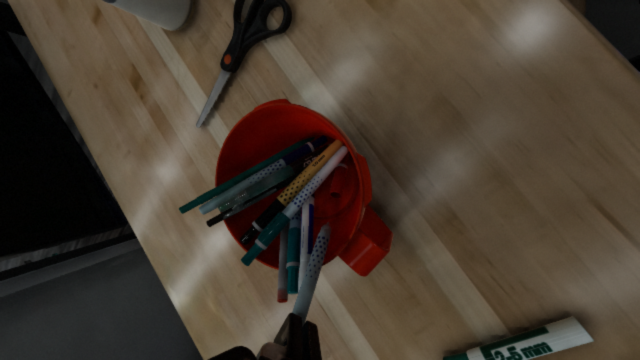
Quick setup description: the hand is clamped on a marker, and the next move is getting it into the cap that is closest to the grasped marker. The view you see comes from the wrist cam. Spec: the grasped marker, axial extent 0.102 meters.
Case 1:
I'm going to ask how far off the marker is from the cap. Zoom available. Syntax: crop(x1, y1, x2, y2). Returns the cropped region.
crop(290, 170, 390, 270)
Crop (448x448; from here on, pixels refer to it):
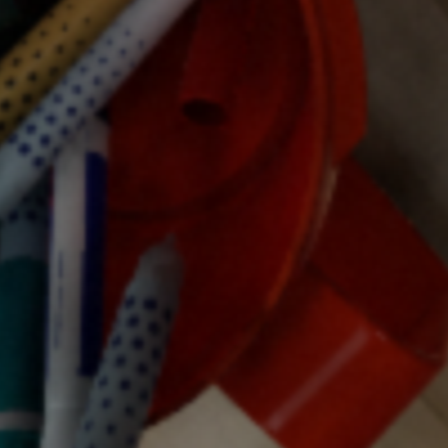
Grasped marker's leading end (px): (173, 231)
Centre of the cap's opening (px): (203, 112)
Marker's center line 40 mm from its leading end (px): (114, 419)
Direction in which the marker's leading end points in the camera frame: [0.27, -0.64, 0.72]
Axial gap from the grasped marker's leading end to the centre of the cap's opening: 26.1 mm
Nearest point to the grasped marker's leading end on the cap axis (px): (176, 226)
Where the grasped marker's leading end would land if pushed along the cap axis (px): (200, 118)

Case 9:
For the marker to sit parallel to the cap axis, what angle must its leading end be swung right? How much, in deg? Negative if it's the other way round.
-3

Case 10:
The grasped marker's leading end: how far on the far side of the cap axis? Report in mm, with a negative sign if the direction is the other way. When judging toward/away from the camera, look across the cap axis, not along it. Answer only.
2.5

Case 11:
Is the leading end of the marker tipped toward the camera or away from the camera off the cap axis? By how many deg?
Away, 12°

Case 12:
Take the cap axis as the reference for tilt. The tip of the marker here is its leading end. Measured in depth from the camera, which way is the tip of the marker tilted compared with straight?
Away from the camera
